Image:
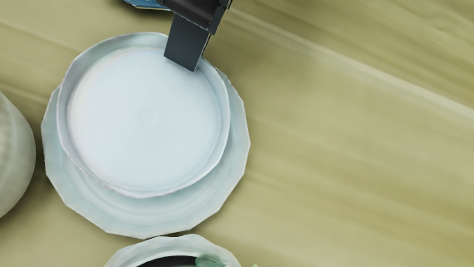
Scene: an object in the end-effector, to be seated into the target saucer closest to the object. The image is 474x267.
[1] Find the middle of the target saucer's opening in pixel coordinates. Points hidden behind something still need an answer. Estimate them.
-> [151, 135]
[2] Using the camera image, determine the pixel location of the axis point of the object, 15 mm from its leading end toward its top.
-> [147, 112]
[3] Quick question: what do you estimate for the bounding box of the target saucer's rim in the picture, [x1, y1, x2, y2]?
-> [43, 42, 247, 236]
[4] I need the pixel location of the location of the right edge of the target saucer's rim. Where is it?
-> [248, 139]
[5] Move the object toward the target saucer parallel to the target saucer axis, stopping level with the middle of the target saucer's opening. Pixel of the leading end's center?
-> [147, 118]
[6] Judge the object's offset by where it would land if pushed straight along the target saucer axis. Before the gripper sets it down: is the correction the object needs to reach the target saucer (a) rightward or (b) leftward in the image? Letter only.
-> a
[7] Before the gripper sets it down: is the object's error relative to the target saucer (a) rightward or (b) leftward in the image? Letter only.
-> b
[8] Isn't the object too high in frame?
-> Yes
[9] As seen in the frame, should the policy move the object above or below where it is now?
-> Below
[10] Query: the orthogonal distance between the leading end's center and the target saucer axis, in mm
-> 12.0 mm
